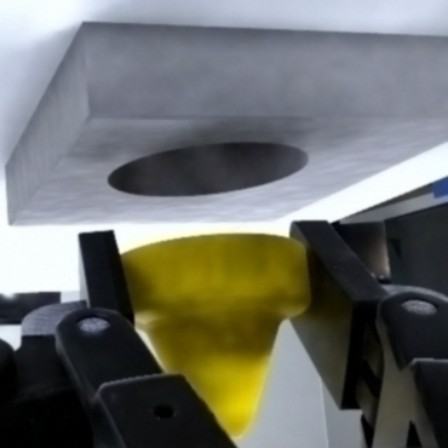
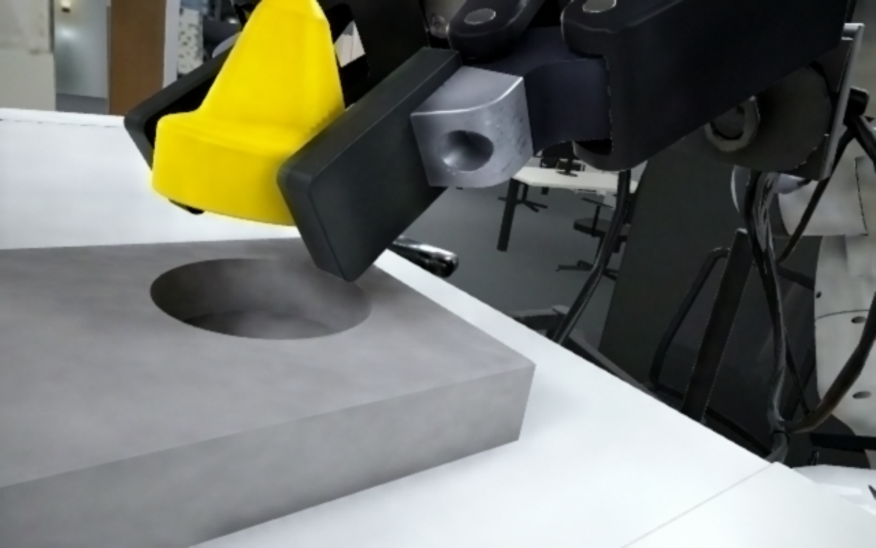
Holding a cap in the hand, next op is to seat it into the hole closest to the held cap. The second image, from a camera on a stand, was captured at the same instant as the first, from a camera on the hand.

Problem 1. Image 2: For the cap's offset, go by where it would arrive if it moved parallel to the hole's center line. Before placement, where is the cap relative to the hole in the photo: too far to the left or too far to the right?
It's too far to the left.
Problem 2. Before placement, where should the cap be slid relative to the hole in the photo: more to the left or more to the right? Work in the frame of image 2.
It should be slid more to the right.
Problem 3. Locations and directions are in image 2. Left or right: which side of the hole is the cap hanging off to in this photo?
left
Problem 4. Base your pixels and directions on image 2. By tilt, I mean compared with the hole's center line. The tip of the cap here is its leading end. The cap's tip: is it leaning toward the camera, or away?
toward
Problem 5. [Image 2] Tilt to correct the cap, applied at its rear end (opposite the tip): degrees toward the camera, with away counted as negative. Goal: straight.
3.5°
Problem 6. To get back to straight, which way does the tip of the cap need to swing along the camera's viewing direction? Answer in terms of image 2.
Away from the camera
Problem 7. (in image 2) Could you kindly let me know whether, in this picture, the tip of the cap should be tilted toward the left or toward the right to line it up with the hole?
The tip should be tilted toward the right.
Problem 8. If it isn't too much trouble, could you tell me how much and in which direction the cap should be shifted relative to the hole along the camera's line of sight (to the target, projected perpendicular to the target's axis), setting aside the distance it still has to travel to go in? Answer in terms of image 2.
0.9 mm toward the camera
